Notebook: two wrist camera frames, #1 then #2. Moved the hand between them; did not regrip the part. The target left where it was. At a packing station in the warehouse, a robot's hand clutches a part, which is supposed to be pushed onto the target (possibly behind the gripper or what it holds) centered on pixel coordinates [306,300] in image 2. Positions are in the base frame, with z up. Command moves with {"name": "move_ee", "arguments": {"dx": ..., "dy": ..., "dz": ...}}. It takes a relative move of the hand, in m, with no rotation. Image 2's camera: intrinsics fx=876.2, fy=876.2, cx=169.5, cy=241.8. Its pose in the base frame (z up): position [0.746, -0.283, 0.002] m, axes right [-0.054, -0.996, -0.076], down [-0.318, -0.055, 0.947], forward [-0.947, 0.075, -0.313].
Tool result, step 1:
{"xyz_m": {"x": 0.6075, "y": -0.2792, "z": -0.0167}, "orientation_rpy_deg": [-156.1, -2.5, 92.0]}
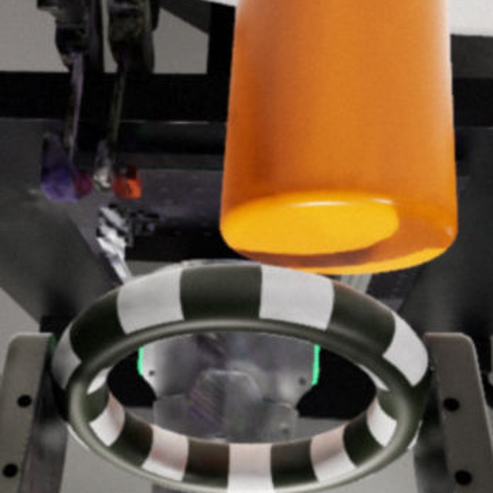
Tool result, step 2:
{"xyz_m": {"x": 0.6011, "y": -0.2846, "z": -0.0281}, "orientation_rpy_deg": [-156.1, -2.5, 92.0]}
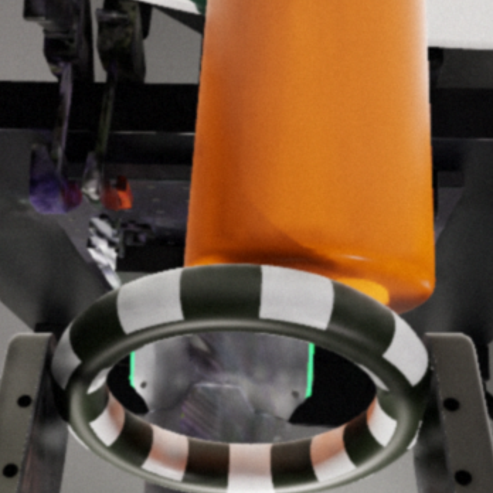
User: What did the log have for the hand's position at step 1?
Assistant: {"x": 0.6075, "y": -0.2792, "z": -0.0167}
